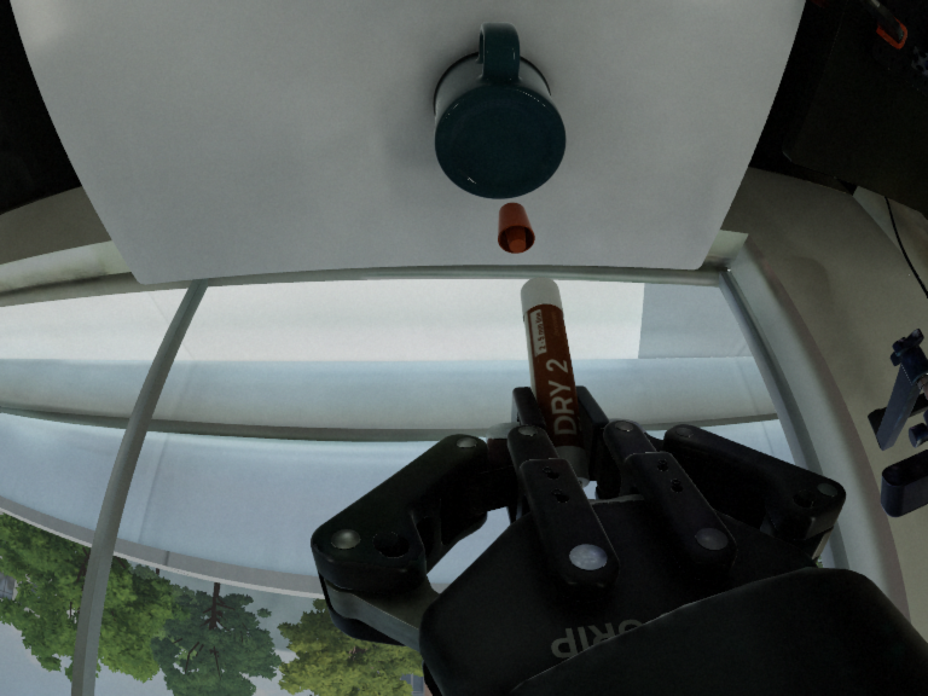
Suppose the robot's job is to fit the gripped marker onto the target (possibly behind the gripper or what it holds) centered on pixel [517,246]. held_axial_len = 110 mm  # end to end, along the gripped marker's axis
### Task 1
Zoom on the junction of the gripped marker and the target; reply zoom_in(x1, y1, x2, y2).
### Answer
zoom_in(460, 190, 620, 350)
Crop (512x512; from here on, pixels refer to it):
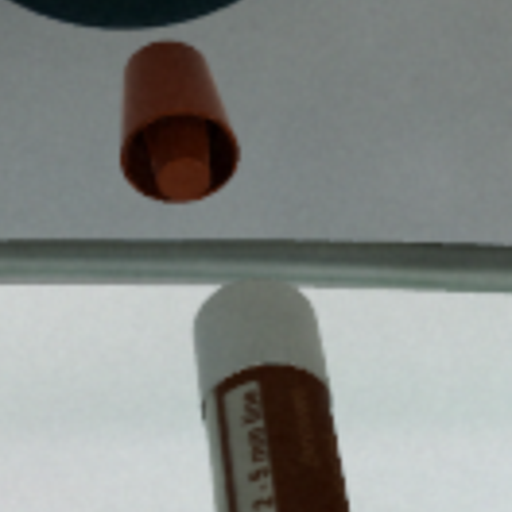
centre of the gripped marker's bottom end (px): (253, 320)
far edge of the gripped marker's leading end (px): (260, 362)
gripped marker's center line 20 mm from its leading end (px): (270, 426)
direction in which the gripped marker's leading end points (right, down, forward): [0.00, -0.79, 0.61]
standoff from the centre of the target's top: 28.5 mm
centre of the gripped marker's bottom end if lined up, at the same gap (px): (204, 309)
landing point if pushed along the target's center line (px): (228, 191)
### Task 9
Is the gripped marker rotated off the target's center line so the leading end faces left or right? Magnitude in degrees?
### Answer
1° right
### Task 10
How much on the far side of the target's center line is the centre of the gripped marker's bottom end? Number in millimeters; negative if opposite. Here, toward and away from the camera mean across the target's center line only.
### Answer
3.8
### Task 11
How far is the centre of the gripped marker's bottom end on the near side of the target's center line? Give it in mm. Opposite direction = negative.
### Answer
-3.8
